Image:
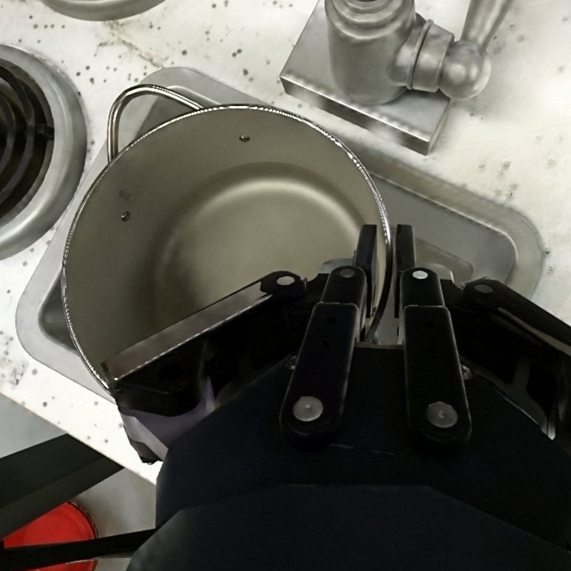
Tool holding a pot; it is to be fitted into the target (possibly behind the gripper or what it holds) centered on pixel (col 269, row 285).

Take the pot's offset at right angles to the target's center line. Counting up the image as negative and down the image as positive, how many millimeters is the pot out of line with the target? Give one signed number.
-2.9 mm
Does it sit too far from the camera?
No.
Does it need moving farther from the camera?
Yes.
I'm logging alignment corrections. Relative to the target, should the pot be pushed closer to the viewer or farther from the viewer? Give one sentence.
It should be pushed farther from the viewer.
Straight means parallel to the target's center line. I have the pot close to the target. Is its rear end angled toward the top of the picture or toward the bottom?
Top
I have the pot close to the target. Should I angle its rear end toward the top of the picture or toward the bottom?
Bottom
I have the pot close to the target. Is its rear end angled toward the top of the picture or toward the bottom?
Top
